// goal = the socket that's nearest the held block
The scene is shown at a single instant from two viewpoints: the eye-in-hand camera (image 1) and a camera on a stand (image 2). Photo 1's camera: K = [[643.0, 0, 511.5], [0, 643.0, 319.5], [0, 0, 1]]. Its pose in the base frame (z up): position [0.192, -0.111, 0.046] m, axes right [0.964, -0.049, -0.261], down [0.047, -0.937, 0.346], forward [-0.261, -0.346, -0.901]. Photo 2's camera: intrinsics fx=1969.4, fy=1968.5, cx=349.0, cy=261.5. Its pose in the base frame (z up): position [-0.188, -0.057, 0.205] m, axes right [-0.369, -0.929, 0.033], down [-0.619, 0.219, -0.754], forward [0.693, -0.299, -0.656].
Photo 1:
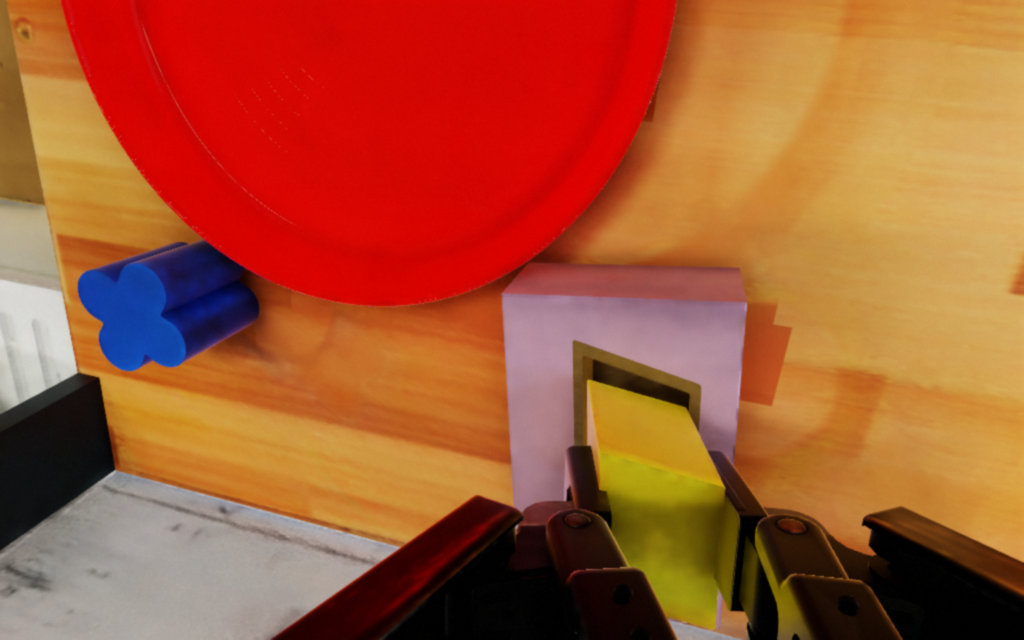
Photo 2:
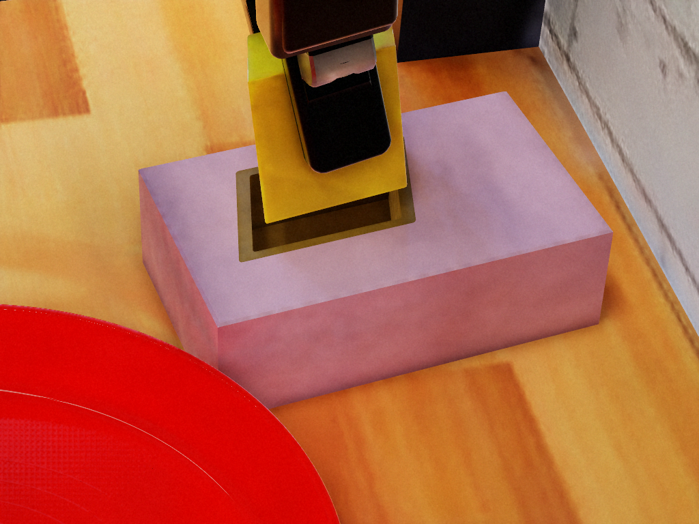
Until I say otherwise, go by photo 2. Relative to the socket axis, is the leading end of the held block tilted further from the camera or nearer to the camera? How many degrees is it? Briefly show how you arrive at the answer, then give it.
Leading end at [334, 180]
10 mm back along its center line: [331, 145]
If it were straight, that would be at [335, 149]
The difference has a component of 4.5 px further from the camera
At about 2.4 px/mm, that's 4.5 / 2.4 = 1.9 mm
Its rear end leans asin(1.9 / 10) = 11° that way, so its leading end points nearer to the camera
=> Nearer, 11°

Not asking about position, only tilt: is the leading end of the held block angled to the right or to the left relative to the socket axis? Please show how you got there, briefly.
Leading end at [334, 180]
10 mm back along its center line: [331, 145]
If it were straight, that would be at [335, 149]
The difference has a component of 4.8 px to the left
At about 3.92 px/mm, that's 4.8 / 3.92 = 1.2 mm
Its rear end leans asin(1.2 / 10) = 7° that way, so its leading end points to the right
=> Right

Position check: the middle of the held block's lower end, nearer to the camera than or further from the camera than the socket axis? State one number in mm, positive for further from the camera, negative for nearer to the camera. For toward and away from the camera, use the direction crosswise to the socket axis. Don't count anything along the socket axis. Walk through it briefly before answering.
Photo 2: leading end at [334, 180], socket at [324, 196]
Photo 1: leading end at [635, 455], socket at [634, 438]
Let g be the gap along the axis, d the offset away from photo 2's camera, and s the offset to the right in photo 2
s ≈ 2.4 mm
In photo 2 it looks 4.2 mm out along the axis: 0.78 g + 0.63 d = 4.2
In photo 1 it looks 1.1 mm across the axis (right is positive): 0.97 d - 0.26 s = 1.1
Solving: g = 3.9 mm, d = 1.8 mm
=> 1.8
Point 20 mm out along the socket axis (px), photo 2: [326, 134]
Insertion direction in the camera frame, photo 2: [-0.03, 0.75, 0.66]
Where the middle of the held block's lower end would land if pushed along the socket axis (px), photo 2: [334, 192]
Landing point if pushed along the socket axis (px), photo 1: [636, 447]

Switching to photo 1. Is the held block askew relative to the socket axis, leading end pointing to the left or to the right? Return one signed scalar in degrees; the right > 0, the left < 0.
-12

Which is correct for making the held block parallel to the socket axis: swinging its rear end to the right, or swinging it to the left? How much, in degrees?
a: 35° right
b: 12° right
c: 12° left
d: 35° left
c
